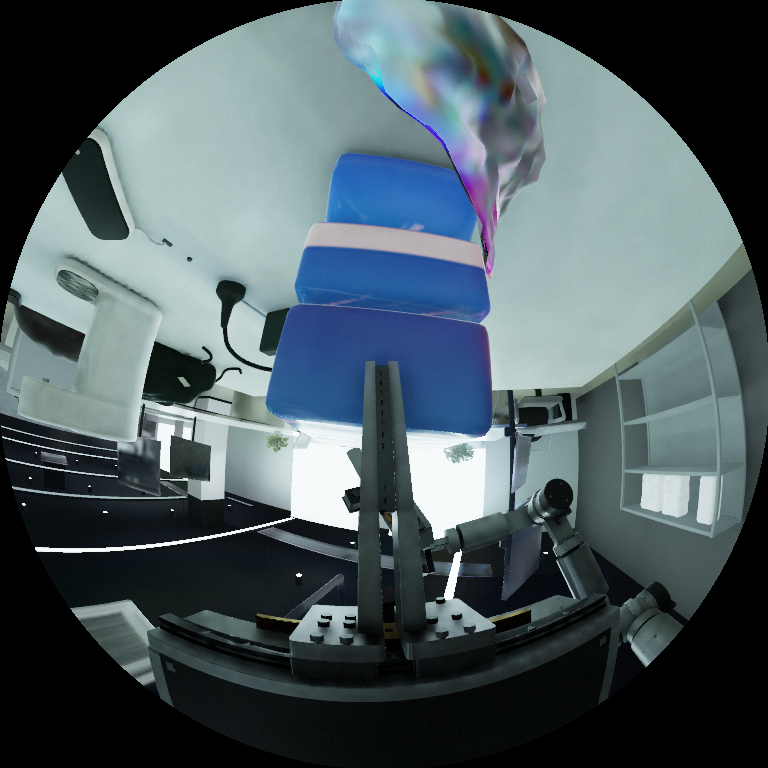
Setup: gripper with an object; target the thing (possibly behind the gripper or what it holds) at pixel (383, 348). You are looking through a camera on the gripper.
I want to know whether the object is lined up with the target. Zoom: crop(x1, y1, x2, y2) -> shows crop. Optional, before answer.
crop(250, 150, 570, 470)
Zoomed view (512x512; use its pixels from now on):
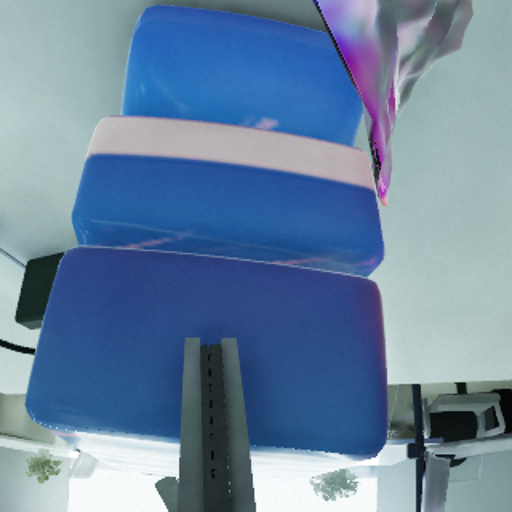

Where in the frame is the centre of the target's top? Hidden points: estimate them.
[212, 317]

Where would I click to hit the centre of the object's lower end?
[213, 339]

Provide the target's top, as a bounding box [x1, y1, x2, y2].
[83, 231, 376, 363]

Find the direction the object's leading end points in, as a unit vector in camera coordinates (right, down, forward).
[0.09, -0.95, 0.31]

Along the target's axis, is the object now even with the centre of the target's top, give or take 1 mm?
No

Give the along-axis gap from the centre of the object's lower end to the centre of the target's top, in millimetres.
11 mm

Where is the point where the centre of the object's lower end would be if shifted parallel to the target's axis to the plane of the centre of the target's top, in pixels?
[214, 317]

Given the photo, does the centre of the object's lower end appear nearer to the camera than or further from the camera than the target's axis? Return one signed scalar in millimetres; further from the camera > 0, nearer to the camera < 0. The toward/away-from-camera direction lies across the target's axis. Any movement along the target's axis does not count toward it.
-1

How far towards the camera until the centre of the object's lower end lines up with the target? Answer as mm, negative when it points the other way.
-1

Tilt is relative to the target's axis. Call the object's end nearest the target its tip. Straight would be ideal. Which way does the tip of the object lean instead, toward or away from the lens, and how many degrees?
Away from the lens, 4°

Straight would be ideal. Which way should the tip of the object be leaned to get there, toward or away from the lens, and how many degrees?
Toward the lens, 4°

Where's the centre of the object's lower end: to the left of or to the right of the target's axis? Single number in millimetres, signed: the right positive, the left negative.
1

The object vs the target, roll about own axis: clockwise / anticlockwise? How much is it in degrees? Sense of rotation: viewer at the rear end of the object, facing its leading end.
Anticlockwise, 4 deg

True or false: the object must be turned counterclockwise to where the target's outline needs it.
False
